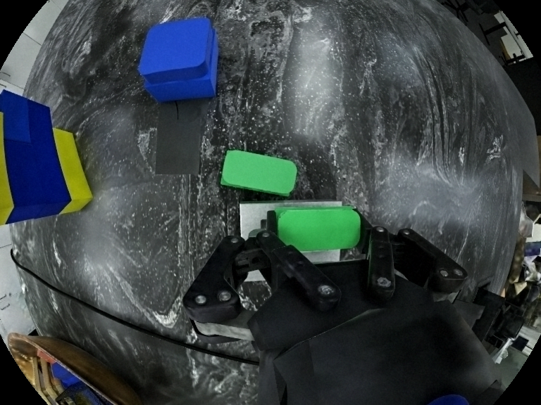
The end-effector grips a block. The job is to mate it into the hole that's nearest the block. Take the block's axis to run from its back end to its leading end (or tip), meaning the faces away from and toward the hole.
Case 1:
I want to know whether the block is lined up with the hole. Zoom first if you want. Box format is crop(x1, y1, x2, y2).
crop(230, 130, 390, 290)
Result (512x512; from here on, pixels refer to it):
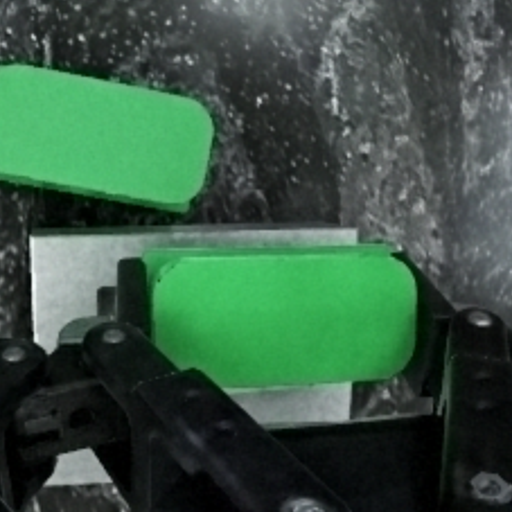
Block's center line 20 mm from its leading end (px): (273, 312)
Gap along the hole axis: 7 mm
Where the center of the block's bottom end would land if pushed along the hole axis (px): (250, 299)
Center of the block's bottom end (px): (258, 304)
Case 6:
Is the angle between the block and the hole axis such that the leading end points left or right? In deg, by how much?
8.4 degrees right
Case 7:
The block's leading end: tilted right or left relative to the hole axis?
Right
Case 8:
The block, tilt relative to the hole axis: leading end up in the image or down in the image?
Down
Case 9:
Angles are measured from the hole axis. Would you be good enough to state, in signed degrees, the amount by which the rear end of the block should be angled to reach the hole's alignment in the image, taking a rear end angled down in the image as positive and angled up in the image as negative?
+4.9°
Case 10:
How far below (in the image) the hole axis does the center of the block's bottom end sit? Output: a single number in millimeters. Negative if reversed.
-11
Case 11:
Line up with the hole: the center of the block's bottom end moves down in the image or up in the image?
Down
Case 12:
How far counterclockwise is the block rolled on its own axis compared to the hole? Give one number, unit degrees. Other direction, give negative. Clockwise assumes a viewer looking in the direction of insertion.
-0.1
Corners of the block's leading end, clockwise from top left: (141, 249), (367, 244), (367, 355), (143, 364)
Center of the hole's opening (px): (213, 340)
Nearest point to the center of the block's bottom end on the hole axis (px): (220, 346)
